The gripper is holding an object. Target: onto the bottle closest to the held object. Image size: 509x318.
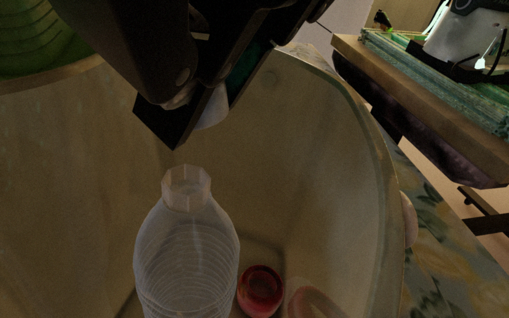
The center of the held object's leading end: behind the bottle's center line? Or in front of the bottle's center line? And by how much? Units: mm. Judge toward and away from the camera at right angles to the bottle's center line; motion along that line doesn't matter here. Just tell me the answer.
behind, 1 mm
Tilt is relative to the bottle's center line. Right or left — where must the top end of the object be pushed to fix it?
It must be pushed to the right.
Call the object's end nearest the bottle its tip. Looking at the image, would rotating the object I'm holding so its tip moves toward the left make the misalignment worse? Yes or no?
No
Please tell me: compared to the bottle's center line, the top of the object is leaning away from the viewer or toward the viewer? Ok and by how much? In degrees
away, 6 degrees
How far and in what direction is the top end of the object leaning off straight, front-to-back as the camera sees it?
6° away from the camera
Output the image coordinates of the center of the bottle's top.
(186, 179)
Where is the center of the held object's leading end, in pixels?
(194, 115)
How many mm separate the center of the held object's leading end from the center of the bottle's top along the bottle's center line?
35 mm
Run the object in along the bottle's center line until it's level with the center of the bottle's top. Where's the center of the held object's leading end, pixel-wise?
(193, 178)
